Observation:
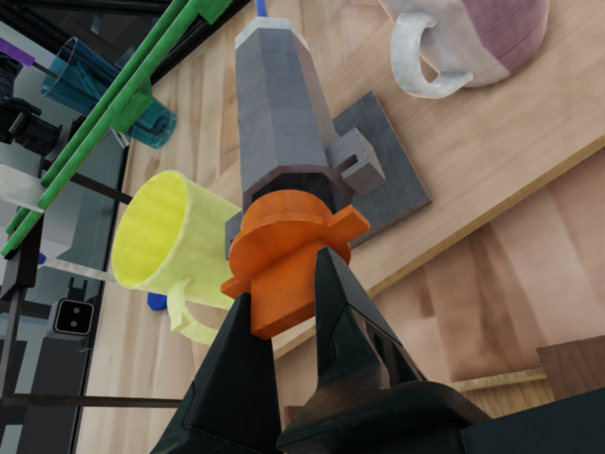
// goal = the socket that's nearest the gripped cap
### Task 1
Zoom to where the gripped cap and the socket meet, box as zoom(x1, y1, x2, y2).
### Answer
zoom(80, 50, 370, 340)
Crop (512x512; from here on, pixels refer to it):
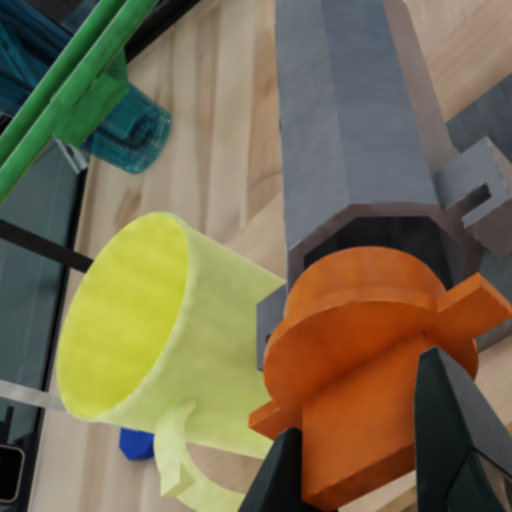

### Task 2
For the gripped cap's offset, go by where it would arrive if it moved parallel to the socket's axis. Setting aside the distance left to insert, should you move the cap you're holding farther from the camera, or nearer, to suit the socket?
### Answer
Farther

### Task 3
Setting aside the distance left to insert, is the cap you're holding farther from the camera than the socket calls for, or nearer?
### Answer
Nearer

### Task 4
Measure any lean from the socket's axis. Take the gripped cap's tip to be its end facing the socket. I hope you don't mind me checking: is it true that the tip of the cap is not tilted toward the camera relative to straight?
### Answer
Yes

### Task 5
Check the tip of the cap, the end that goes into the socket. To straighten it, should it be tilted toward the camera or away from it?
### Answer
Toward the camera

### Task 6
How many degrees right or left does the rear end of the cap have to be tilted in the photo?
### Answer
3.0° right.

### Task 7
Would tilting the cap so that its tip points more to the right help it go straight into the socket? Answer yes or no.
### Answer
no

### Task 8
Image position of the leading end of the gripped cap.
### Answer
(366, 303)

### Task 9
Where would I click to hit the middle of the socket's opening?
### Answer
(385, 279)

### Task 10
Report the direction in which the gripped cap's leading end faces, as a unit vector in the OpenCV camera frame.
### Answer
[-0.08, -0.72, 0.69]

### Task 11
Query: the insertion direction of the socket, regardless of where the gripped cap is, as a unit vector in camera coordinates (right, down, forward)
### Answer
[-0.13, -0.74, 0.66]

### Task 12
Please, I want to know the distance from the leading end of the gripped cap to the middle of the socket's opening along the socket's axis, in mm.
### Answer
9.7

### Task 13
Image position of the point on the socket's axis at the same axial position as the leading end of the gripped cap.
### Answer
(390, 307)

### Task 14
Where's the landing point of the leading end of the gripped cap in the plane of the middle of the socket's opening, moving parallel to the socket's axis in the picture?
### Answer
(362, 274)
